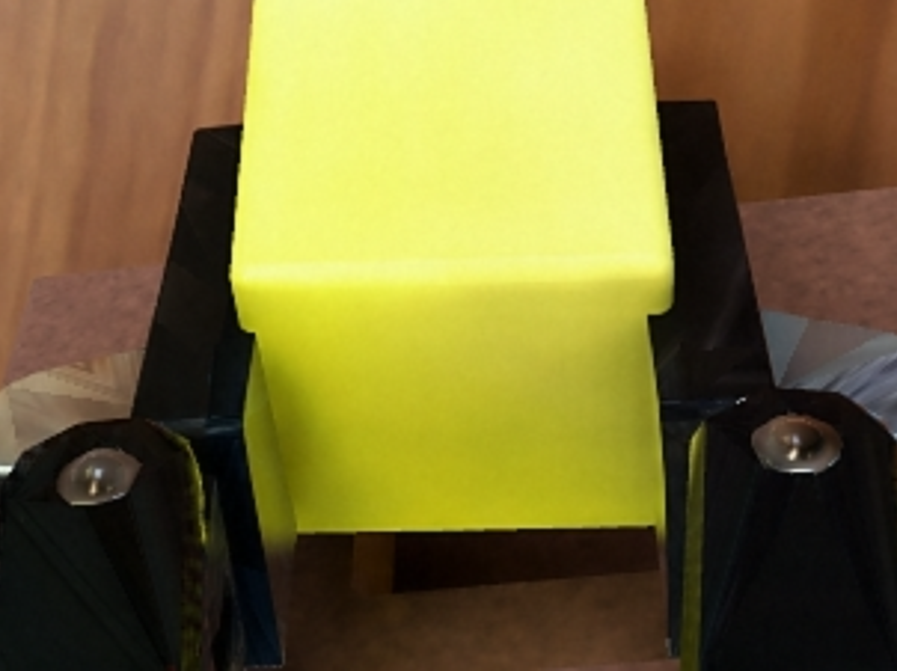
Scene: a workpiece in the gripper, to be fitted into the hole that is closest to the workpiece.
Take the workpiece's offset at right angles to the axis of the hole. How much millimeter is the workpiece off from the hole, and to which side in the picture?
4.9 mm to the left
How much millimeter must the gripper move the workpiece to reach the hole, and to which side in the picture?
4.9 mm to the right
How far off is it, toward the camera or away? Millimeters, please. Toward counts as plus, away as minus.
+5.9 mm
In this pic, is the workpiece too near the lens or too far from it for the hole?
Too near
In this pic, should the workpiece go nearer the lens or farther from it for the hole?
Farther
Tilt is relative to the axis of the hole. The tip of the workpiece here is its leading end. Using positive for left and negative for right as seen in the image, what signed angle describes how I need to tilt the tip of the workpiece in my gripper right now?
-5°
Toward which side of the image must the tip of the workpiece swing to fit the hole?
Right
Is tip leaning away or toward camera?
away
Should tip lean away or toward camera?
toward
